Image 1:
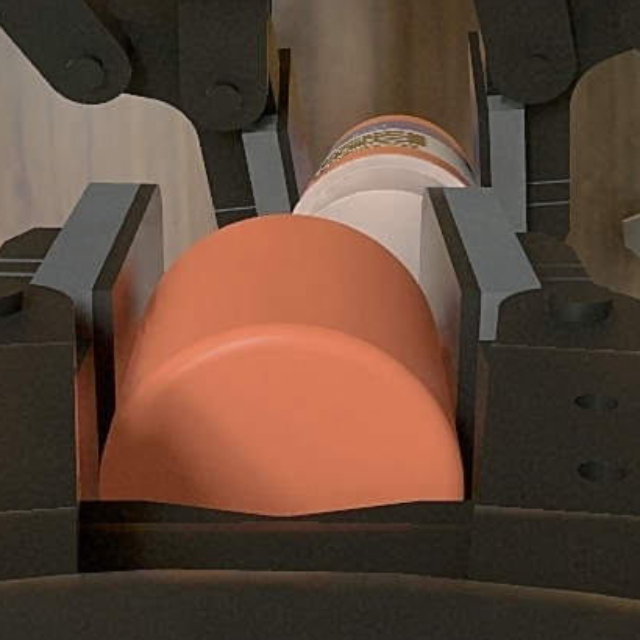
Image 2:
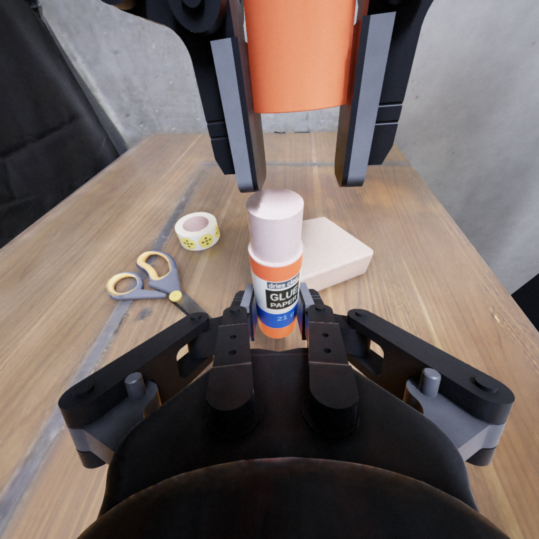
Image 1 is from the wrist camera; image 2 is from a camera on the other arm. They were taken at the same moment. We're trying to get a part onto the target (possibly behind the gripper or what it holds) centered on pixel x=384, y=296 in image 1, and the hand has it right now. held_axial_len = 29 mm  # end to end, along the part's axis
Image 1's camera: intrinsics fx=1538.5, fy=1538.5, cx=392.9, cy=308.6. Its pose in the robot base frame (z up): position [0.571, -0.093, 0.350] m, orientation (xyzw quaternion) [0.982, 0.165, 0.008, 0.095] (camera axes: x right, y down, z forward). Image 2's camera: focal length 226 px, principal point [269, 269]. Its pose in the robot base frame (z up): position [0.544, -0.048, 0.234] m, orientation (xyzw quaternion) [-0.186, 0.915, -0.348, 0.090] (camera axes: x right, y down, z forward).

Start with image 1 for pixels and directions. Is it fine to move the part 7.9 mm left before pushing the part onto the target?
Not yet. That move goes the wrong way. Swing the part's tail end 4° left and 9° toward the top of the picture, pivoting on its leading end. Move the part 7.9 mm right. Then push it straight on.
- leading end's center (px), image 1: [289, 358]
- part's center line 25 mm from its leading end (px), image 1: [283, 479]
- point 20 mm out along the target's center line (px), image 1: [380, 333]
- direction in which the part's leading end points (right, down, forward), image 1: [-0.05, -0.33, 0.94]
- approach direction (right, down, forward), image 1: [0.02, -0.19, 0.98]
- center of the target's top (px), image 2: [274, 202]
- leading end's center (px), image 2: [299, 107]
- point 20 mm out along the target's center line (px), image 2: [273, 150]
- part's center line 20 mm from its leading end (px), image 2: [298, 7]
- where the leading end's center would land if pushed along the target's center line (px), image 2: [294, 202]
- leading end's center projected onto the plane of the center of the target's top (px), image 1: [313, 293]

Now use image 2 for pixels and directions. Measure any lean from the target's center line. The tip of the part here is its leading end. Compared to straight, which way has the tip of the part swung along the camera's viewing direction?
Toward the camera

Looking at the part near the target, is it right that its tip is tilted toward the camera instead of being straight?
Yes
